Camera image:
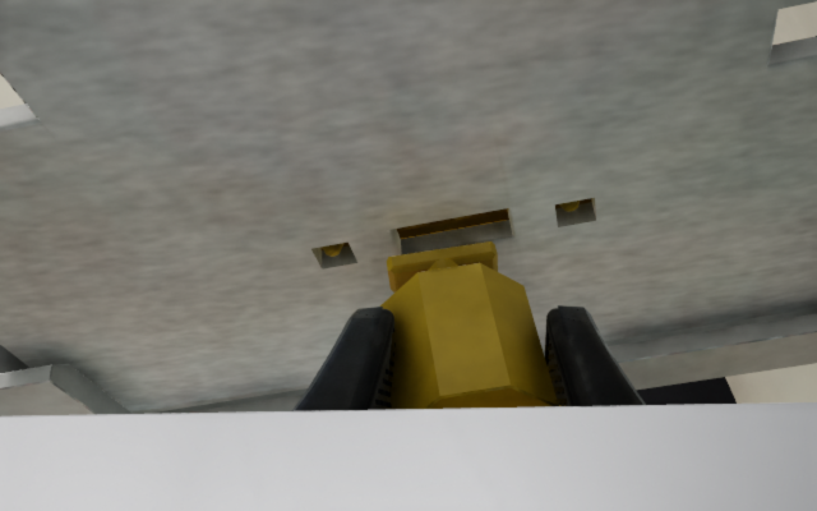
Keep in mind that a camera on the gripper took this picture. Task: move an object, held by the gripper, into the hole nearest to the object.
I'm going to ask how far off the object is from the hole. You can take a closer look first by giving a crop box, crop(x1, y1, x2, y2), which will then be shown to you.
crop(230, 120, 590, 480)
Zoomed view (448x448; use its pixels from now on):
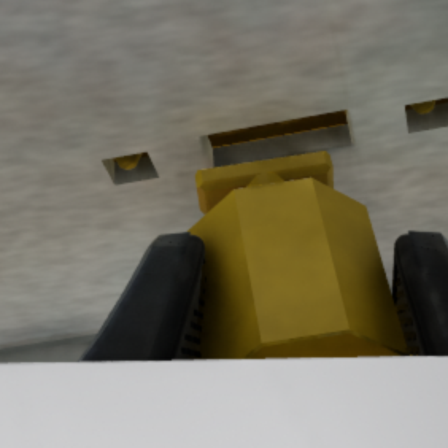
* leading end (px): (262, 171)
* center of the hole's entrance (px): (277, 142)
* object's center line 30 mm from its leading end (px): (297, 338)
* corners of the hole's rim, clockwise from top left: (201, 138), (345, 112), (351, 146), (214, 170)
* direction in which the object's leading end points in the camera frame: [-0.12, -0.72, 0.69]
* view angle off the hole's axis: 54°
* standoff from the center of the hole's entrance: 4.9 mm
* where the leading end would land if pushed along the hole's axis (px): (259, 145)
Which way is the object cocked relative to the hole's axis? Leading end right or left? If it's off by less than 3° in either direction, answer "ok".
left
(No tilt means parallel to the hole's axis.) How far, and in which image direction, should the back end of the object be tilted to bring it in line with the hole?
4° to the left
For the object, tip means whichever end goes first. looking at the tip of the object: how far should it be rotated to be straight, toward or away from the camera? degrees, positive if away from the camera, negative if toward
-9°
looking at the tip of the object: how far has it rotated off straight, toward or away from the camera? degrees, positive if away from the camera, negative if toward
+9°
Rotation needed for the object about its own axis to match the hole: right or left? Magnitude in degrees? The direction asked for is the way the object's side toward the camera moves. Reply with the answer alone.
left, 8°
